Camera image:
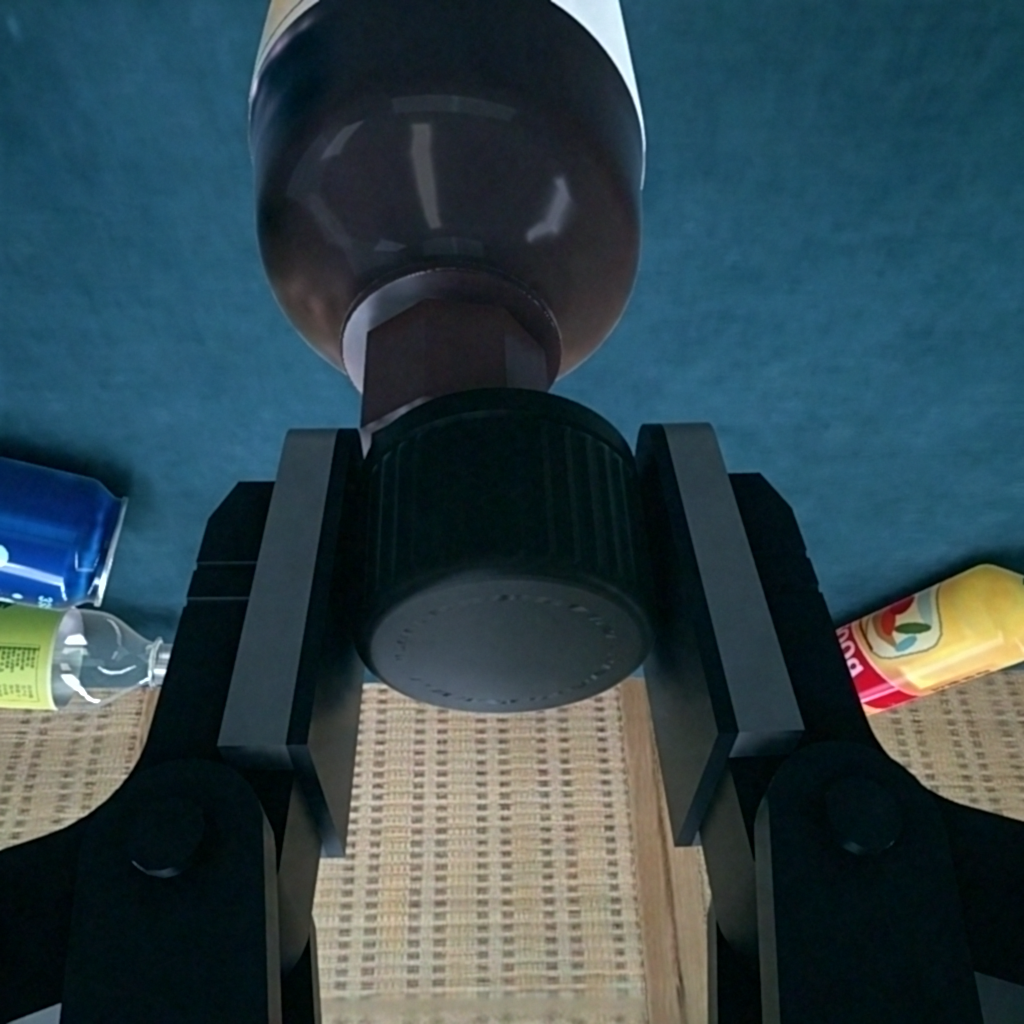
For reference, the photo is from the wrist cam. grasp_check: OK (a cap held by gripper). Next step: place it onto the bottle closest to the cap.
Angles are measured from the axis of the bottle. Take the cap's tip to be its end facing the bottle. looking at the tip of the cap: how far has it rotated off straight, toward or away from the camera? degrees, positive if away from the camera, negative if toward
+3°
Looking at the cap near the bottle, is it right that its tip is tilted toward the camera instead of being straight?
No
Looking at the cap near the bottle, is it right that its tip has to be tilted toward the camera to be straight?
Yes
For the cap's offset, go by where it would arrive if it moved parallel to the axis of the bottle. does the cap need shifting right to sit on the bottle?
no
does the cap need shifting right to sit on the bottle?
no
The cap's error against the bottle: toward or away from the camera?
Toward
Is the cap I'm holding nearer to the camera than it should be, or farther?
It's nearer than it should be.
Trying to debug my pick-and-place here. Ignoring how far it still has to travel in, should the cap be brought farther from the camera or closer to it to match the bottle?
Farther
